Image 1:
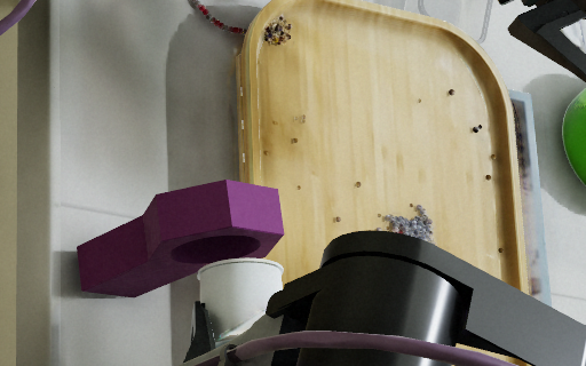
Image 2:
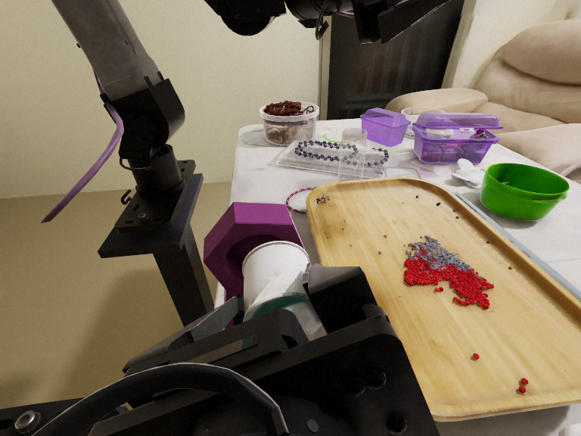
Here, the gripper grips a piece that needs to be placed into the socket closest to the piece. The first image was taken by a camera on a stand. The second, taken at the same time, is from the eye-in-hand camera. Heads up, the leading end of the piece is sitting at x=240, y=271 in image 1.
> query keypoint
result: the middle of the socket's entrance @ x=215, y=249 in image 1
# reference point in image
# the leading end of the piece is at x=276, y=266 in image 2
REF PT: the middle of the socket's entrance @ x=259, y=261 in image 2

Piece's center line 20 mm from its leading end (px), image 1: x=242, y=304
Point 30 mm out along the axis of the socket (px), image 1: x=221, y=300
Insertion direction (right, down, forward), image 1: [-0.13, -0.94, 0.31]
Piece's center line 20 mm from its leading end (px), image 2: x=279, y=288
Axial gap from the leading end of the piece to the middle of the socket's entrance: 14.0 mm
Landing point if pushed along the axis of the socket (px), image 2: x=273, y=253
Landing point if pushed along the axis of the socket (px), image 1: x=236, y=247
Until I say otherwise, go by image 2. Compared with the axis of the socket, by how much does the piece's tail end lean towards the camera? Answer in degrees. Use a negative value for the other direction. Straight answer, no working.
-1
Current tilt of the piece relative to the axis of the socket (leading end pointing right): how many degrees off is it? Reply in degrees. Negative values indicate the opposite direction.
4
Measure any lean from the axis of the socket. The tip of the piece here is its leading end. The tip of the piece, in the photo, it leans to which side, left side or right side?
right
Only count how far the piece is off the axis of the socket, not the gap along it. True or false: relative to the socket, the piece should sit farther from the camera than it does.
True
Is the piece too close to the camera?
Yes.
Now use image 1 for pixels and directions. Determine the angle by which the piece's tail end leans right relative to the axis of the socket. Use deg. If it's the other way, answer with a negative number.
-4
